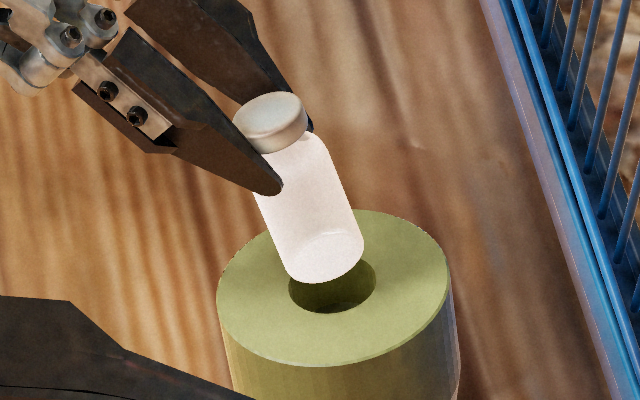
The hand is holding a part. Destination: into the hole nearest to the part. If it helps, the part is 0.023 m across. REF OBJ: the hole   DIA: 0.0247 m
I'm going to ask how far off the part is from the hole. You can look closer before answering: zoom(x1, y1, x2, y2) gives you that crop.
zoom(200, 50, 540, 390)
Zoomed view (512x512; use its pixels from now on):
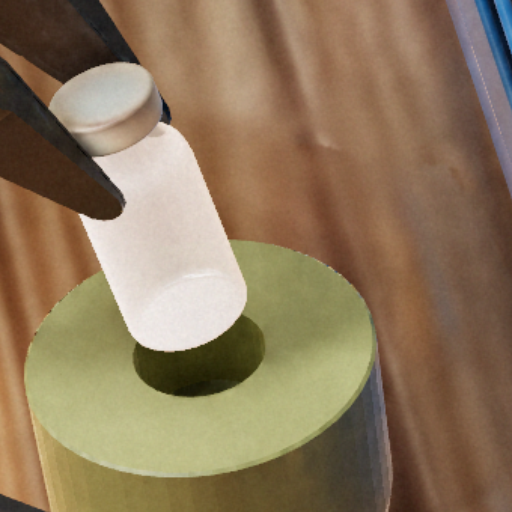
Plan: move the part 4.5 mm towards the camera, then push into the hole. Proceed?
Not yet. Tilt the part's tail end 10° right and 3° towards the camera, pivoting on its leading end. Then make that move, and guide it straight in.
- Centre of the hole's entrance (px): [199, 351]
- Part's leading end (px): [190, 313]
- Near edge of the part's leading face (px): [195, 351]
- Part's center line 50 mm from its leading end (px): [102, 102]
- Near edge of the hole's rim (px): [206, 395]
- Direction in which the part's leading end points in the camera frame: [0.31, 0.76, 0.57]
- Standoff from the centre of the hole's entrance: 5.6 mm
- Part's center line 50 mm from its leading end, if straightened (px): [154, 99]
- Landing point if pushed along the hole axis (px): [193, 336]
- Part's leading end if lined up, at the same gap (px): [195, 328]
